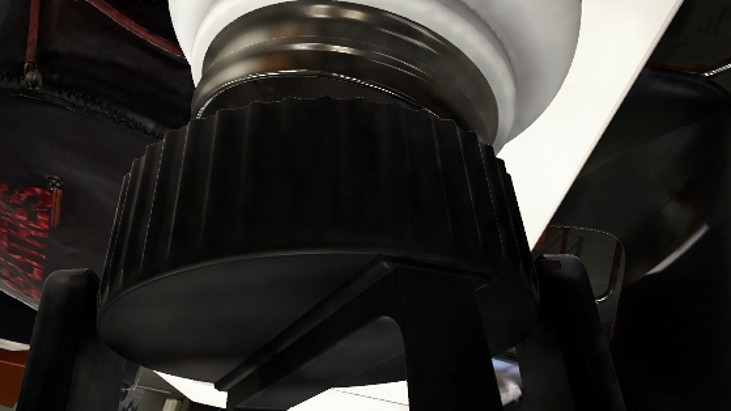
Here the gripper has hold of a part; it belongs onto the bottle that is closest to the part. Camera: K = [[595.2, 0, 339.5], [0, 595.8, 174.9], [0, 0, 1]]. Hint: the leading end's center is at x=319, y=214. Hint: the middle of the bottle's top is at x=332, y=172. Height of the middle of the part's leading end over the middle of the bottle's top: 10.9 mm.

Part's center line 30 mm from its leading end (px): x=323, y=385
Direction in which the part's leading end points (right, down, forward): [-0.04, -0.85, 0.53]
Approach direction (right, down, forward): [0.20, -0.84, 0.51]
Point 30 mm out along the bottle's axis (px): x=295, y=320
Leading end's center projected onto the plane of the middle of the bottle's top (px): x=332, y=164

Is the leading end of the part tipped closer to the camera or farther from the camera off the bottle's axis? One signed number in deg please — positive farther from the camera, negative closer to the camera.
3

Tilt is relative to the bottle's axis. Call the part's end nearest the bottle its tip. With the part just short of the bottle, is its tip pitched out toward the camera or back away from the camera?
Back away from the camera

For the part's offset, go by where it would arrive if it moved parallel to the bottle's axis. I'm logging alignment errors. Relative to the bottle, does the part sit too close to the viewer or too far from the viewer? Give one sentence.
It sits too close to the viewer.

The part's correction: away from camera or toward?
Away from the camera.

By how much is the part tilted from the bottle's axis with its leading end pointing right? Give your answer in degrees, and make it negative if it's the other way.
-14

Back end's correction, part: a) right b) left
b
